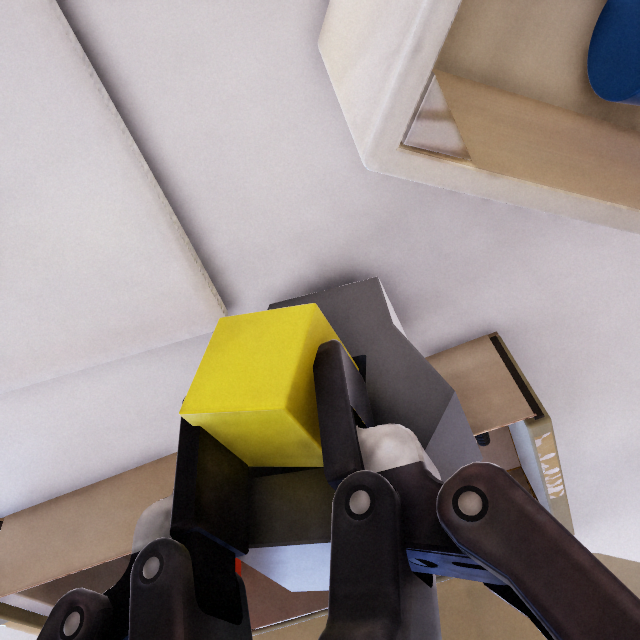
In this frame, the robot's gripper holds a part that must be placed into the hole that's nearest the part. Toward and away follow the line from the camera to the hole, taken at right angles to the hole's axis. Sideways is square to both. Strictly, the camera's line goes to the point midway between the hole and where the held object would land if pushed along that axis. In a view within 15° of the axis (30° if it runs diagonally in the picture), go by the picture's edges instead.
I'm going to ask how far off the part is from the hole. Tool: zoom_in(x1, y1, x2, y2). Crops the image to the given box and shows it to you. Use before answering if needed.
zoom_in(180, 320, 440, 580)
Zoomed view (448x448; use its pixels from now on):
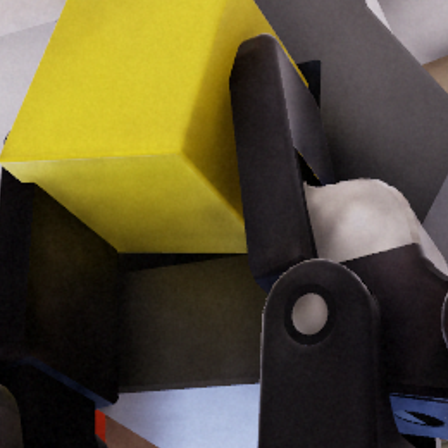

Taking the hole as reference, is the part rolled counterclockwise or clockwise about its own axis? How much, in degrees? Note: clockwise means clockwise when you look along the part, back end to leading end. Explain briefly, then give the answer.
Across its leading end, its midline runs from (185,256) to (230,89)
Matched to the hole, that would run from (200,255) to (218,90)
So it's rolled about 9° clockwise
Final answer: 9° clockwise

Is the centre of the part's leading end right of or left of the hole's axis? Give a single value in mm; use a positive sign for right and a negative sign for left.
-2.1

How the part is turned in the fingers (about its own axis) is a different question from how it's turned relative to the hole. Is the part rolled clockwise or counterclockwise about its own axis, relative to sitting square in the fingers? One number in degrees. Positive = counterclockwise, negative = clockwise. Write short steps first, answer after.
Across its leading end, its midline runs from (185,256) to (230,89)
Square in the fingers, that would run from (218,251) to (202,95)
So it's rolled about 21° clockwise
Final answer: -21

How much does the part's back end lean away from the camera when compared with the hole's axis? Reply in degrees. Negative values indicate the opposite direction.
+1
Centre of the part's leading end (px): (209,167)
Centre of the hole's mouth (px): (222,162)
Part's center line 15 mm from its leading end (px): (165,117)
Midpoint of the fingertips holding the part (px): (161,112)
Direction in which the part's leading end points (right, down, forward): [0.42, 0.62, 0.66]

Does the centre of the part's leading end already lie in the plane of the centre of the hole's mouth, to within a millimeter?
Yes
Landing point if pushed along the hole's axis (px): (212,170)
